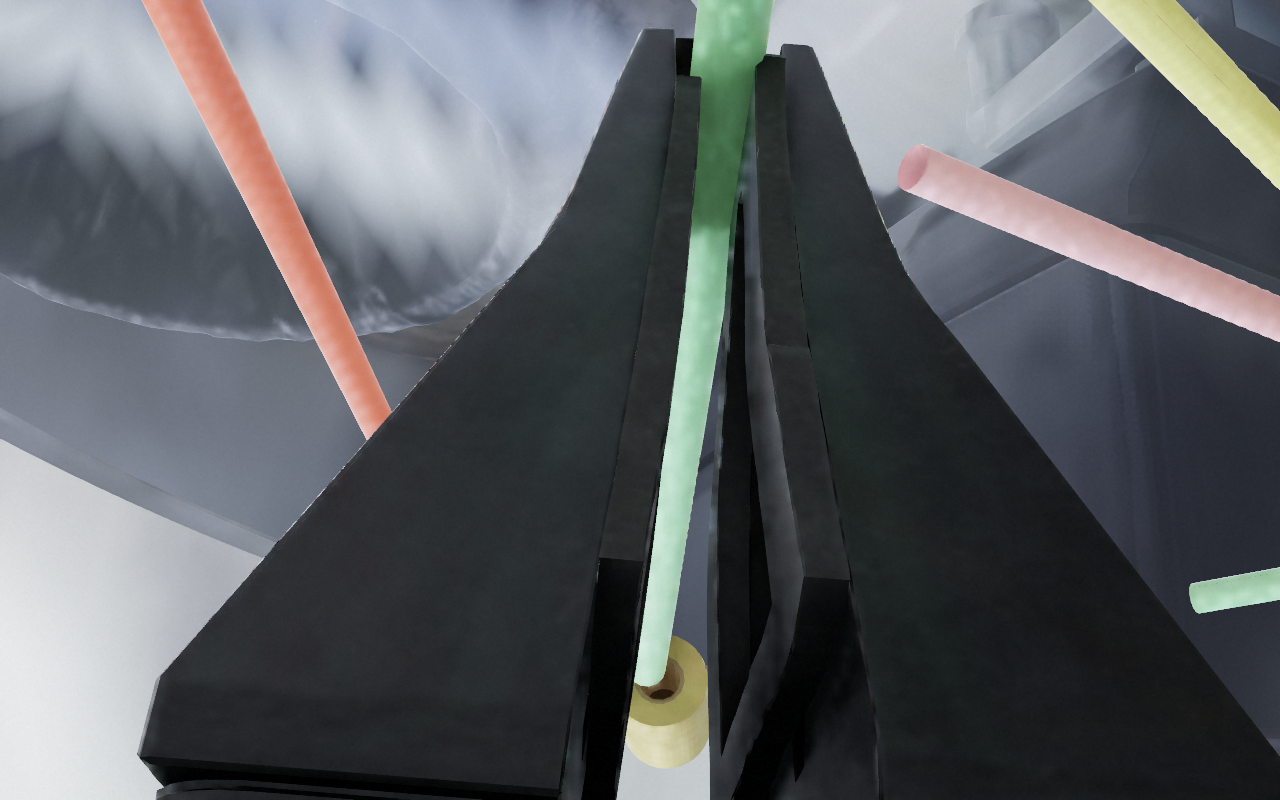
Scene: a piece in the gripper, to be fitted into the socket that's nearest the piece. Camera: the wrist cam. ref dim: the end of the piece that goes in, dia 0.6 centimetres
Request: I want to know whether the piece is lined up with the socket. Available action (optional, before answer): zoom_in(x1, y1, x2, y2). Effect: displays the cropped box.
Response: zoom_in(590, 580, 720, 710)
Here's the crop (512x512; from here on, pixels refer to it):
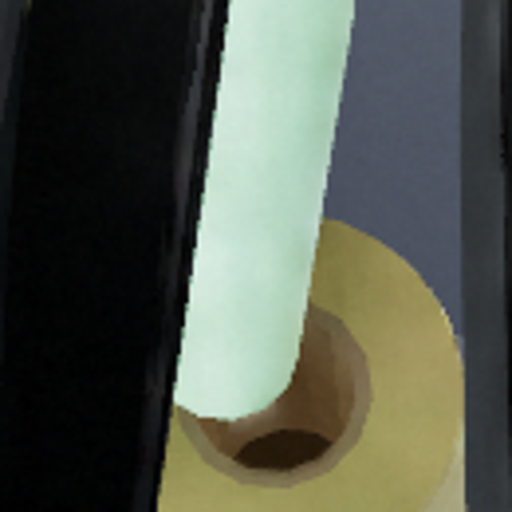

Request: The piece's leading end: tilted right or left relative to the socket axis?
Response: left

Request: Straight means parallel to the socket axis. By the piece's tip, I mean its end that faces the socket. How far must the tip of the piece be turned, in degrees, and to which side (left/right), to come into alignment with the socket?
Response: 7 degrees, right

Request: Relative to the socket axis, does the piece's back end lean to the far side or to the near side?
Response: far side

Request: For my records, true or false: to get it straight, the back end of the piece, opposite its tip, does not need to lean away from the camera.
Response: True

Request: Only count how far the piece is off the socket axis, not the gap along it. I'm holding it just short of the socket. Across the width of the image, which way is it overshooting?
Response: To the left.

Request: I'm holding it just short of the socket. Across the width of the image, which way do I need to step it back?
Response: To the right.

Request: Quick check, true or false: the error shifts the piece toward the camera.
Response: False

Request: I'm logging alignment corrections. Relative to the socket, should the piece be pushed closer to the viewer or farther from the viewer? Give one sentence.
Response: It should be pushed closer to the viewer.
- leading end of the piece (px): (222, 348)
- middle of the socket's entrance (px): (273, 391)
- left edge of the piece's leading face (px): (147, 357)
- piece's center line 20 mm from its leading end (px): (249, 143)
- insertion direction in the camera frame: [0.06, 0.45, 0.89]
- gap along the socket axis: 0.48 cm
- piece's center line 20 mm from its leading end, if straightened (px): (193, 188)
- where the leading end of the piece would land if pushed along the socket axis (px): (228, 382)
